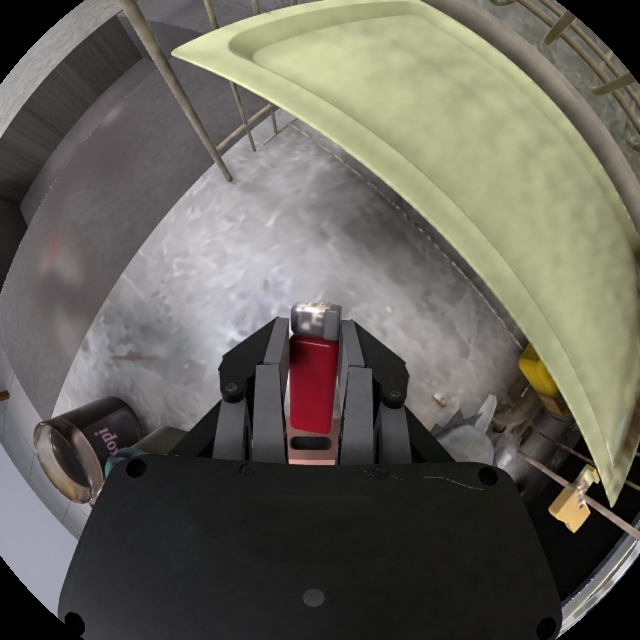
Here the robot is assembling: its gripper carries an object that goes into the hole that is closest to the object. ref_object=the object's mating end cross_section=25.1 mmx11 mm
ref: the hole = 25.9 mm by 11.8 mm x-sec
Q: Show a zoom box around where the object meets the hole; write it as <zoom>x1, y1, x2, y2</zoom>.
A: <zoom>170, 250, 410, 490</zoom>
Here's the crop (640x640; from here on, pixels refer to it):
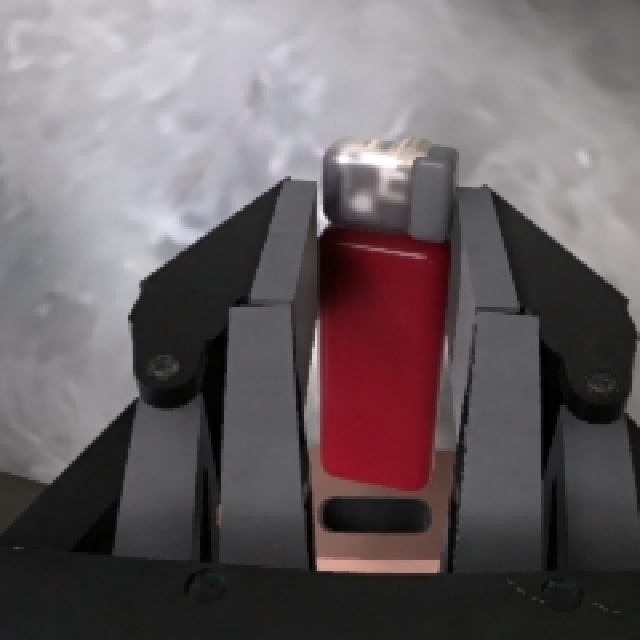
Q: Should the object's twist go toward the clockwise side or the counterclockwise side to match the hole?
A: counterclockwise
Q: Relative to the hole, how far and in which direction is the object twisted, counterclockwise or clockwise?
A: It's twisted 14° clockwise.
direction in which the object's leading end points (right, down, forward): [-0.05, 0.93, 0.37]
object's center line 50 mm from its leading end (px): (384, 286)
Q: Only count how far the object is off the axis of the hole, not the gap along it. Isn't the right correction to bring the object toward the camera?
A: No
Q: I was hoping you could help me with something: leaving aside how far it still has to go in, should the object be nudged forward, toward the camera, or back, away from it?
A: back
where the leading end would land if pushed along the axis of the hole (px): (374, 534)
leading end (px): (376, 476)
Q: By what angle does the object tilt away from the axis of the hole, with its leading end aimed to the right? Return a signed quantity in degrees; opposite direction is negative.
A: -1
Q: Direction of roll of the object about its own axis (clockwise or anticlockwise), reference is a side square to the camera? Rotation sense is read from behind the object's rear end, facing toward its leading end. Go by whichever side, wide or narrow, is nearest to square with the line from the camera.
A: clockwise
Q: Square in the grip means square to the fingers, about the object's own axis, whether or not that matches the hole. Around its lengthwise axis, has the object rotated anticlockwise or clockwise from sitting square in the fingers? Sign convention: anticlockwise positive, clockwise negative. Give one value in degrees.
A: -13
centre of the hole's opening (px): (374, 515)
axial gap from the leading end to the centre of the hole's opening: 2.07 cm
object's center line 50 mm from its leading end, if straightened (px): (382, 287)
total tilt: 1 degree
